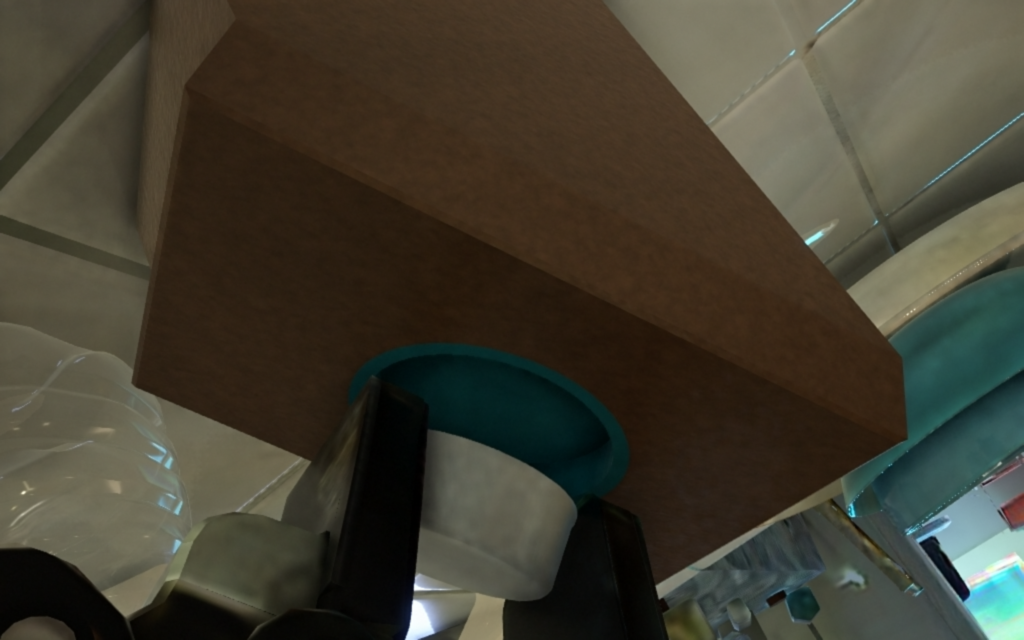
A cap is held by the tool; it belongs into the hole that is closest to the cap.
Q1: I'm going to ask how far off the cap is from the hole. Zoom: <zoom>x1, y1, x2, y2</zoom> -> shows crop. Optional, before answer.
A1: <zoom>240, 160, 680, 600</zoom>
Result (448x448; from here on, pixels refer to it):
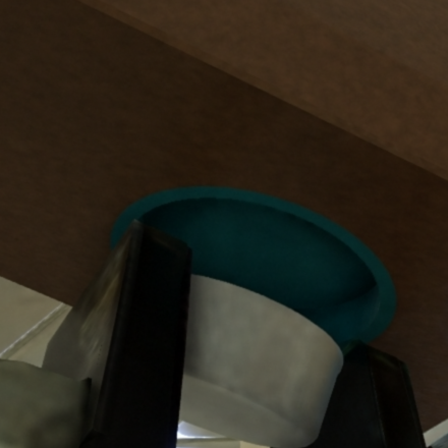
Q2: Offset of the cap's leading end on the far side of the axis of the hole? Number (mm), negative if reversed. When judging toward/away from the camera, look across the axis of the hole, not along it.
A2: 3.0
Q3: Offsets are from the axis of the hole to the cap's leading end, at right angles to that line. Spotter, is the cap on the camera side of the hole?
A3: No
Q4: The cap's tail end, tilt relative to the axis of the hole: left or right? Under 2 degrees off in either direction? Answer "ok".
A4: Left
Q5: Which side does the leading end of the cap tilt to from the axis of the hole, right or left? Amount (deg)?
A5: Right, 4 degrees
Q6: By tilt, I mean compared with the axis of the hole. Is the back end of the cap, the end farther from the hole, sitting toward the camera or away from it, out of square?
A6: Away from it
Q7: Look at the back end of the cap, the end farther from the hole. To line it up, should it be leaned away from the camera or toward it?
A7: Toward it
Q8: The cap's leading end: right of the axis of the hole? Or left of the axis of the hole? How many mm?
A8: Left, 0.2 mm
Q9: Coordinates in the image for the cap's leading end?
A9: [236, 324]
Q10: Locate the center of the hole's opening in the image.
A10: [250, 280]
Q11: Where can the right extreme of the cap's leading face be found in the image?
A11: [342, 364]
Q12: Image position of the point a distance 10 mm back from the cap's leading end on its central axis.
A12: [207, 401]
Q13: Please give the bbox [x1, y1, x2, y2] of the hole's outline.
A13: [126, 197, 379, 348]
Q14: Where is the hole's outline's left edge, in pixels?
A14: [125, 243]
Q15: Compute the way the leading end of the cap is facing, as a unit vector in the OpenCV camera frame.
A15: [0.32, -0.82, 0.47]
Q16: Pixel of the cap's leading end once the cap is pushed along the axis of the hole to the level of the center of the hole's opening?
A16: [245, 291]
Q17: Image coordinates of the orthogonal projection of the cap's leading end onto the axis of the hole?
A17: [240, 313]
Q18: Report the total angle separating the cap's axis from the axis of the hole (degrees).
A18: 12 degrees
